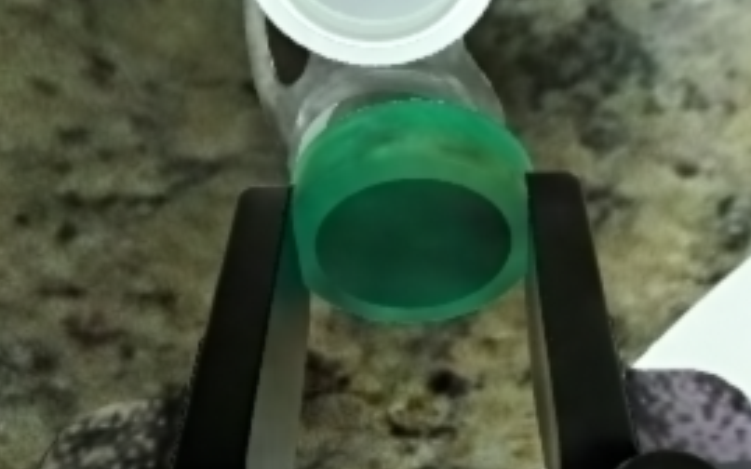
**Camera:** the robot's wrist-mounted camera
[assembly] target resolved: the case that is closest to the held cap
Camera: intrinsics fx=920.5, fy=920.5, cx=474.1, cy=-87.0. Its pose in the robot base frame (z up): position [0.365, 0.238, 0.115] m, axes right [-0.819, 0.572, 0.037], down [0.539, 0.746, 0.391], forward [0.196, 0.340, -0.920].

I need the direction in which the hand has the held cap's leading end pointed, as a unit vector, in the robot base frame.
[-0.07, -0.14, -0.99]
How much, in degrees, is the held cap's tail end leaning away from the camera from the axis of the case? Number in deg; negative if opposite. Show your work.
Leading end at (413, 187)
10 mm back along its center line: (414, 253)
If it were straight, that would be at (411, 244)
The difference has a component of 9.8 px away from the camera
At about 6.58 px/mm, that's 9.8 / 6.58 = 1.5 mm
Its tail end leans asin(1.5 / 10) = 9° that way, so its leading end points toward the camera
Answer: 9
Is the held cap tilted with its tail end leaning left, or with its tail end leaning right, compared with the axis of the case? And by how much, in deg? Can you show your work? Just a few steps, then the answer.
Leading end at (413, 187)
10 mm back along its center line: (414, 253)
If it were straight, that would be at (411, 244)
The difference has a component of 3.0 px right
At about 8.46 px/mm, that's 3.0 / 8.46 = 0.4 mm
Its tail end leans asin(0.4 / 10) = 2° that way, so its leading end points left
Answer: Right, 2 deg
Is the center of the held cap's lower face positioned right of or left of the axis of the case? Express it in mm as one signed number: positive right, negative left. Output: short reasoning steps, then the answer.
Leading end at (413, 187), case at (388, 168)
Gap along the axis ≈ 5.9 mm
Pushed straight on, it lands at (414, 158)
Its miss has a component of 25.8 px right
Scale that way ≈ 7.47 px/mm
Offset = 25.8 / 7.47 = 3.5 mm
Answer: 3.5
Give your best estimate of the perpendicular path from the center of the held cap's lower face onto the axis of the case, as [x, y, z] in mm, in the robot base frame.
[3.7, -0.9, 0.0]
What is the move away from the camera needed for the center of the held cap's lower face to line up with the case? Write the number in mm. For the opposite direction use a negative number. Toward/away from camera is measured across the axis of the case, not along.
1.7
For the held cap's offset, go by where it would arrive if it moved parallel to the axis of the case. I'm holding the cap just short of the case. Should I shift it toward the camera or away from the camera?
I should shift it away from the camera.
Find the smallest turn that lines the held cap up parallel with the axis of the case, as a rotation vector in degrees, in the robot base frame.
[8, -4, 0]
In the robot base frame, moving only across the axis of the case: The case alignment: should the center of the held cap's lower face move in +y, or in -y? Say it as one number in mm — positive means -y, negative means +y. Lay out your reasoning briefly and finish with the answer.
Move right ≈ -3.4 mm, along [-0.77, 0.63, 0.00]
Move away from the camera ≈ 1.7 mm, along [0.63, 0.77, 0.00]
y: -3.4 × 0.63 + 1.7 × 0.77 = -0.8 mm
Answer: 0.8
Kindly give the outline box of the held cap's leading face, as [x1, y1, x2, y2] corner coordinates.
[292, 98, 533, 265]
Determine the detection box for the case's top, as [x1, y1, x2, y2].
[287, 83, 488, 246]
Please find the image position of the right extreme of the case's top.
(488, 172)
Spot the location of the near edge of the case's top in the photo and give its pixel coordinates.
(392, 82)
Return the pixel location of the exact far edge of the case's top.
(384, 246)
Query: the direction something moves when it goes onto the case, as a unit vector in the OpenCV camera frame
[-0.04, -0.39, 0.92]
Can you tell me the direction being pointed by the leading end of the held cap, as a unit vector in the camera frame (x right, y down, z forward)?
[-0.06, -0.52, 0.85]
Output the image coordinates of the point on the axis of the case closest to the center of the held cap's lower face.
(386, 197)
